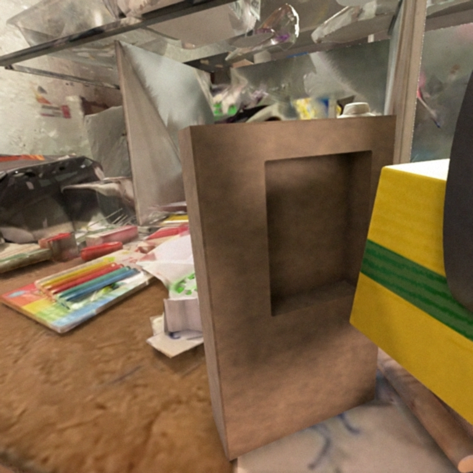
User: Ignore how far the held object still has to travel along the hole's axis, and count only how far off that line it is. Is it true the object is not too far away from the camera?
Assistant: No
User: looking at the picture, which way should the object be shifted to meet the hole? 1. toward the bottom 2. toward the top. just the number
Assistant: 1
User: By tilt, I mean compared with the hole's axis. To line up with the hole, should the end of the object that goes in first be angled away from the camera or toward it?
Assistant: away
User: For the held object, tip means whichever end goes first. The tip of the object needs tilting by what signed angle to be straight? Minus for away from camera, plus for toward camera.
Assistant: -10°
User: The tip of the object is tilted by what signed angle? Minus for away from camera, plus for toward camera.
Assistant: +10°
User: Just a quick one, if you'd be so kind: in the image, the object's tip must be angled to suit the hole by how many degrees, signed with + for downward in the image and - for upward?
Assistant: +5°
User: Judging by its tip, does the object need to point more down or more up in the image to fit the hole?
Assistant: down
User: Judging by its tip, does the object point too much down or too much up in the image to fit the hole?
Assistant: up
